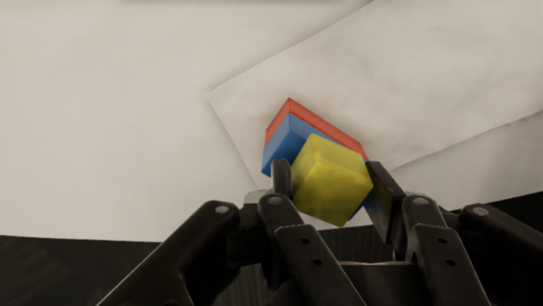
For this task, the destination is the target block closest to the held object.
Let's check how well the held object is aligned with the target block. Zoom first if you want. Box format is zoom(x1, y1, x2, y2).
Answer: zoom(250, 50, 440, 240)
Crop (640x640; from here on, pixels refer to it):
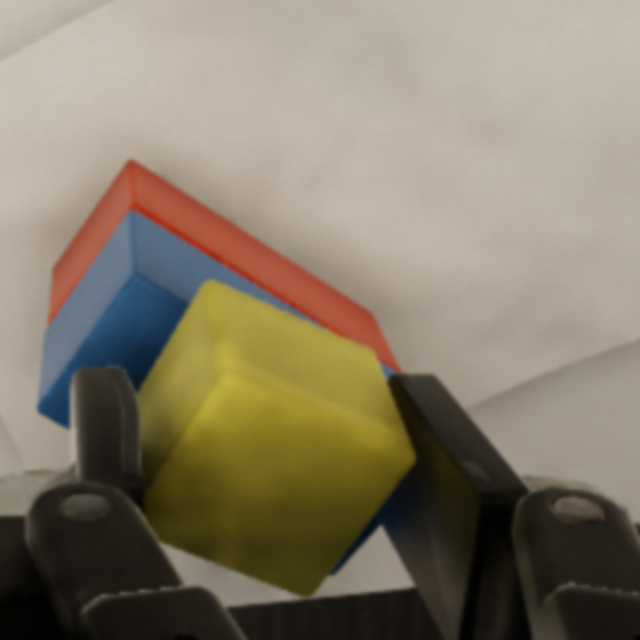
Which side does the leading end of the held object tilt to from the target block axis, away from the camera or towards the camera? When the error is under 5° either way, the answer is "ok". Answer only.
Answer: ok
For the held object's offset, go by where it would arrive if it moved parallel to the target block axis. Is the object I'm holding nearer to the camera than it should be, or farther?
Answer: It's nearer than it should be.
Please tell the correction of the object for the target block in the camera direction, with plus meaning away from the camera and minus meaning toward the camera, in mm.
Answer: +10.3 mm
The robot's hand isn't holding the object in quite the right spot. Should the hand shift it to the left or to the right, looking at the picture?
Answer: It should shift it to the left.
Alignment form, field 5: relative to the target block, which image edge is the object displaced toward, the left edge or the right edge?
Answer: Right edge
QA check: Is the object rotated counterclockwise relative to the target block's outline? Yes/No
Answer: Yes
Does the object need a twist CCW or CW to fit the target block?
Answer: It needs a 6.9° twist CW.
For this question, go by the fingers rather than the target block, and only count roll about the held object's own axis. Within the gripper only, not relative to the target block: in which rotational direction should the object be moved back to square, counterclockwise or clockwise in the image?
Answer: Counterclockwise
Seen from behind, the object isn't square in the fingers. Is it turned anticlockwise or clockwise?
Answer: clockwise
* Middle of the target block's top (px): (240, 436)
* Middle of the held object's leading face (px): (246, 383)
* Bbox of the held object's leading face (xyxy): [119, 272, 377, 483]
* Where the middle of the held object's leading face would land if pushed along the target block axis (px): (244, 376)
